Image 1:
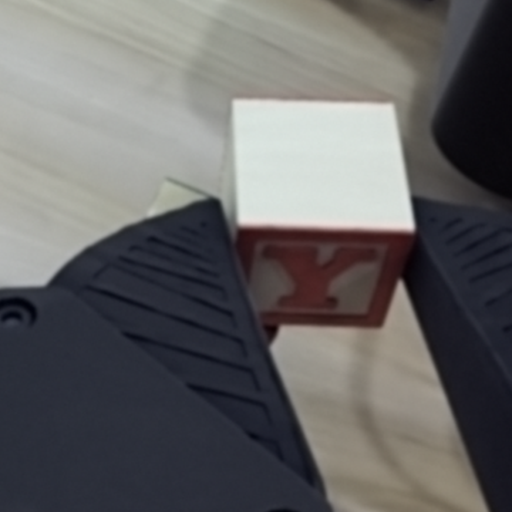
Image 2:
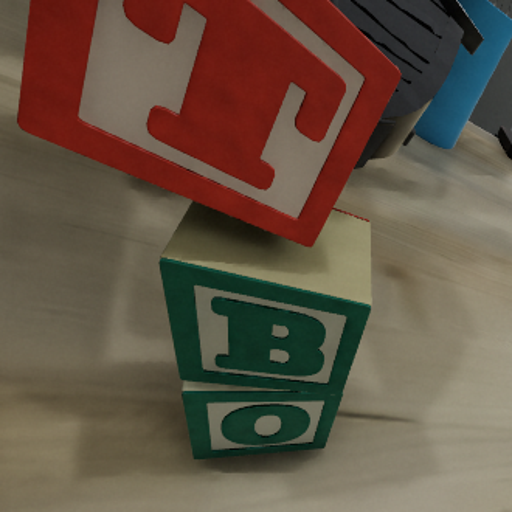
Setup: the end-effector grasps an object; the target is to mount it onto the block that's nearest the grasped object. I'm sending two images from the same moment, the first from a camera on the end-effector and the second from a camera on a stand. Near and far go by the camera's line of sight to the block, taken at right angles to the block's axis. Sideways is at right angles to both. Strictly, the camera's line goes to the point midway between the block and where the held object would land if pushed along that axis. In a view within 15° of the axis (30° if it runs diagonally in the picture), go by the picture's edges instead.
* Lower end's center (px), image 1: [296, 259]
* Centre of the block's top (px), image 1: [219, 251]
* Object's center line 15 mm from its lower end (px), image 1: [307, 211]
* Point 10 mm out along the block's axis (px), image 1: [238, 216]
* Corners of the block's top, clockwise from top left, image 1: [164, 175], [296, 228], [279, 334], [133, 275]
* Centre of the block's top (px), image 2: [290, 234]
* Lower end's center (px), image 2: [196, 159]
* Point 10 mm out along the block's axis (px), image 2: [296, 183]
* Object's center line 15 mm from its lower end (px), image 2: [229, 61]
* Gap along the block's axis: 7 mm
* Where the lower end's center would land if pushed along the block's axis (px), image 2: [200, 201]
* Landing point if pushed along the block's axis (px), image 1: [282, 283]
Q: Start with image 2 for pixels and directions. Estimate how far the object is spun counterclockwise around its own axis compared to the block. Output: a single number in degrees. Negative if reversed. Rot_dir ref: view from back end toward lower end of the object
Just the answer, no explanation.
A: 13
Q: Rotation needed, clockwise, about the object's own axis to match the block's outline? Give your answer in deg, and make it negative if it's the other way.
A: 13
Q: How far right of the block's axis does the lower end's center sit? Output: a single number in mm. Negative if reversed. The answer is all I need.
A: -13
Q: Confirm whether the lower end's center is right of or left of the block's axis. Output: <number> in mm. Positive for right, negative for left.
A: -13
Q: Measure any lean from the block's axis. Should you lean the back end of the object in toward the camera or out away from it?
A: toward
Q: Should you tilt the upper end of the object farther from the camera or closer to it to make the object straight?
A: closer
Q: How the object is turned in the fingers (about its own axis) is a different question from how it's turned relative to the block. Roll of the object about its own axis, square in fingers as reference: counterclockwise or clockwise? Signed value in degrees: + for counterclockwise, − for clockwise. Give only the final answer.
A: -5
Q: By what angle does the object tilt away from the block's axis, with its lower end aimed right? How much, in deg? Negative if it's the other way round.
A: -16
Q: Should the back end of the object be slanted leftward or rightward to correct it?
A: It should be slanted leftward.
